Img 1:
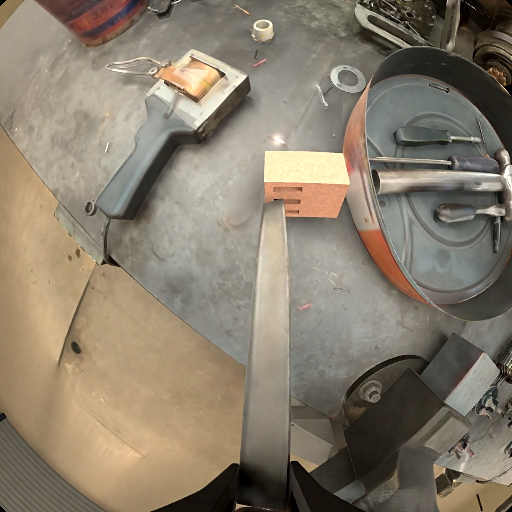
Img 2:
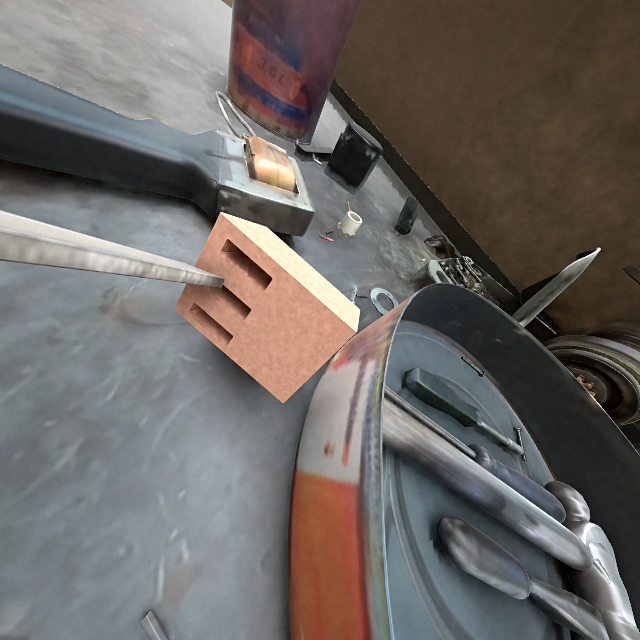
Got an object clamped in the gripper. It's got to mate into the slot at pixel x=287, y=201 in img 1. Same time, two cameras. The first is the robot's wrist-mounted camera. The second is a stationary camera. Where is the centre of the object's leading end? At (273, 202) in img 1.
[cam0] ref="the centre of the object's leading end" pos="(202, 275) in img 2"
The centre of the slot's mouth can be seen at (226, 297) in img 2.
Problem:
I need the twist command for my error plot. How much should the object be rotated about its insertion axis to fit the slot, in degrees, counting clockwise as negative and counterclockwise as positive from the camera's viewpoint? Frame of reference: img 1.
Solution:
-20°
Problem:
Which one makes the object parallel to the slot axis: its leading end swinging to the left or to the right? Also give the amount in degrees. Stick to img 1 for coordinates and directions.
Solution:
0°
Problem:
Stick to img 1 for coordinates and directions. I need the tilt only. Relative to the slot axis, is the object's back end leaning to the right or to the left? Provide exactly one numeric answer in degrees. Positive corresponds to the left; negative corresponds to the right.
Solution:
0
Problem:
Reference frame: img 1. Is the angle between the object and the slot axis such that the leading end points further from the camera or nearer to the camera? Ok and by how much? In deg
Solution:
15° further
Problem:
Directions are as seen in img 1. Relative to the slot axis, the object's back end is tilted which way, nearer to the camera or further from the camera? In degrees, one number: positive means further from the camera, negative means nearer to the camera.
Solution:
-15
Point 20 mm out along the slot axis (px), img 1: (287, 223)
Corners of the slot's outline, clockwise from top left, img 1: (273, 199), (300, 199), (300, 204), (273, 204)
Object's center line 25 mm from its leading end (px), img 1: (273, 225)
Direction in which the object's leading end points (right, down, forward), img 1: [0.06, -0.78, 0.62]
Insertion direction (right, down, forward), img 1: [0.05, -0.92, 0.39]
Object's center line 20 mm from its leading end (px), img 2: (153, 265)
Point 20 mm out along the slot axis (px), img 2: (180, 310)
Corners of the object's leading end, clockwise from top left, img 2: (183, 262), (225, 278), (221, 288), (180, 272)
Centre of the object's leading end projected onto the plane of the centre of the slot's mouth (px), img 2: (208, 275)
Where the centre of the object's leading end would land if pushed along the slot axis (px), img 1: (273, 200)
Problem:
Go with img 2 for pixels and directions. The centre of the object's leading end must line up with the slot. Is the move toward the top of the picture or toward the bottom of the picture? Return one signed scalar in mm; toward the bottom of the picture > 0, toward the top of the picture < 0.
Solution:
+9.5
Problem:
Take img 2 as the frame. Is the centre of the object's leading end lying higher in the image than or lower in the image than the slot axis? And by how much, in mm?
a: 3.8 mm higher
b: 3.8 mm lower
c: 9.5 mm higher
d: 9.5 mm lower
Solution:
c
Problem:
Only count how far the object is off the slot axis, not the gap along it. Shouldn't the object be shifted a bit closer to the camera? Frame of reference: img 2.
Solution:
Yes
